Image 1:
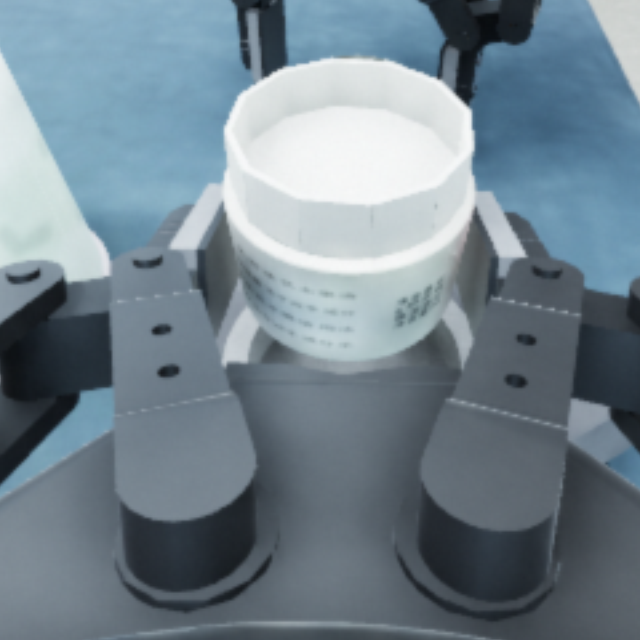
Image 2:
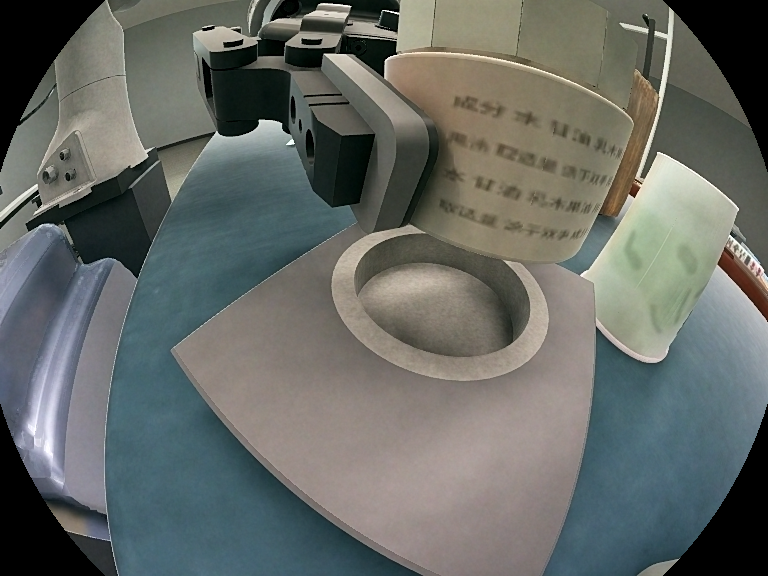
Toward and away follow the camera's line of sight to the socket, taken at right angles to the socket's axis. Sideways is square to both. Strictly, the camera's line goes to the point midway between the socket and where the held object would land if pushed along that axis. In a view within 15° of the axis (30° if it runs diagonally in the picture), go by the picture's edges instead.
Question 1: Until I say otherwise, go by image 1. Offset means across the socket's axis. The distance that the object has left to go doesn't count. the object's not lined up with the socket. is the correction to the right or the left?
to the right
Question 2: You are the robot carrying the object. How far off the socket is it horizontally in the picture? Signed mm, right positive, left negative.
-2.2 mm
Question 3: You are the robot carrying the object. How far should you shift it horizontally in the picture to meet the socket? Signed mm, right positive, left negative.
+2.2 mm
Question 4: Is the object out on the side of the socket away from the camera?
Yes
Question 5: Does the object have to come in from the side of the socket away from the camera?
Yes
